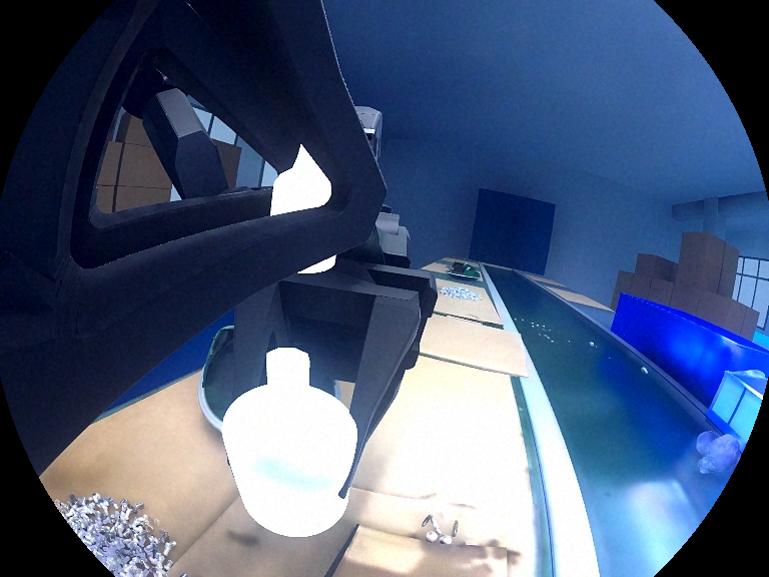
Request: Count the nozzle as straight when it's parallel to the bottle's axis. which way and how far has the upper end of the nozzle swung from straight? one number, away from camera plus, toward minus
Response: -14°
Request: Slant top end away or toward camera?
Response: away
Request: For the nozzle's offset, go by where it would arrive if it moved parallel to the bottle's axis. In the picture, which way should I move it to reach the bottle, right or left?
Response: left
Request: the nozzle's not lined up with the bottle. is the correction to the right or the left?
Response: to the left
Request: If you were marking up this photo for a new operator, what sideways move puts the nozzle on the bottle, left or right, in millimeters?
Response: Left, 2 mm
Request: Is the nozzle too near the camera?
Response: Yes
